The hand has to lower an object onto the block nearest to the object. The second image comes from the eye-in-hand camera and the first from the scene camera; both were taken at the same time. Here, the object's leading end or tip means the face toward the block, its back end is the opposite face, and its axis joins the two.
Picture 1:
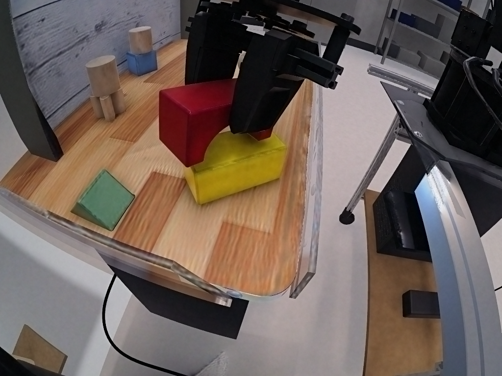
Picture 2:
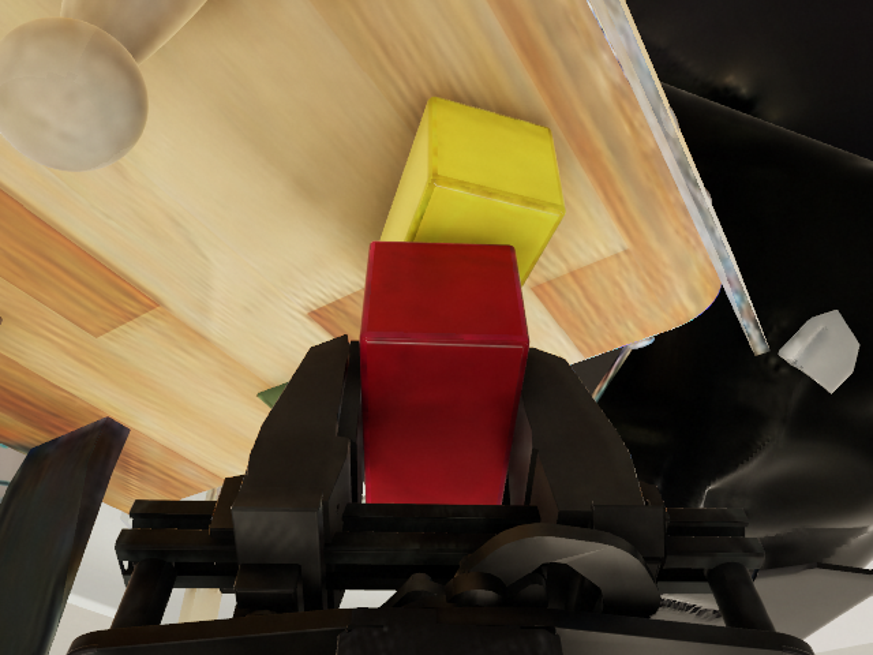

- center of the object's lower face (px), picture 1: x=217, y=138
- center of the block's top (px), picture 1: x=234, y=143
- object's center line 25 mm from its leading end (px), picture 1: x=223, y=98
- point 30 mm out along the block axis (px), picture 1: x=237, y=100
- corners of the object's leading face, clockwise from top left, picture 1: x=158, y=139, x=239, y=116, x=271, y=137, x=186, y=169
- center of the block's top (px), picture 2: x=452, y=296
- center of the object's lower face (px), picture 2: x=436, y=349
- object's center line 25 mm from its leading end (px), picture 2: x=437, y=433
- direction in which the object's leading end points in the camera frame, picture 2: [-0.01, -0.66, 0.75]
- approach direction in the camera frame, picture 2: [-0.01, -0.77, 0.64]
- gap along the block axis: 7 mm
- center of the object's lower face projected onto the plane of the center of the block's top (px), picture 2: x=435, y=325
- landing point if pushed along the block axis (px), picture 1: x=217, y=147
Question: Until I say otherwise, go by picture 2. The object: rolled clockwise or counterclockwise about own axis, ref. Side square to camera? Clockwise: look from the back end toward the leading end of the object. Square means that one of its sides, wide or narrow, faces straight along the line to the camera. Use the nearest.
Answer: clockwise
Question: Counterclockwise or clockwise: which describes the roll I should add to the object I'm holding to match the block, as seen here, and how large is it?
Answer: Clockwise, 15°.
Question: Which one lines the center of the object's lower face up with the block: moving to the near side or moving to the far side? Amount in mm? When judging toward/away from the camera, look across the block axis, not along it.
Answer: near side, 10 mm
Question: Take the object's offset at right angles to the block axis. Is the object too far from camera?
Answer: Yes
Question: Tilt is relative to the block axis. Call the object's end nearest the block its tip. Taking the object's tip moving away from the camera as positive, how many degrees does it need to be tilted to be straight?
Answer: -8°
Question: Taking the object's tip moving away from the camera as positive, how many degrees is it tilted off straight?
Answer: 8°
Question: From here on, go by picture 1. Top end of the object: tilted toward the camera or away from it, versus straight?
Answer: Away
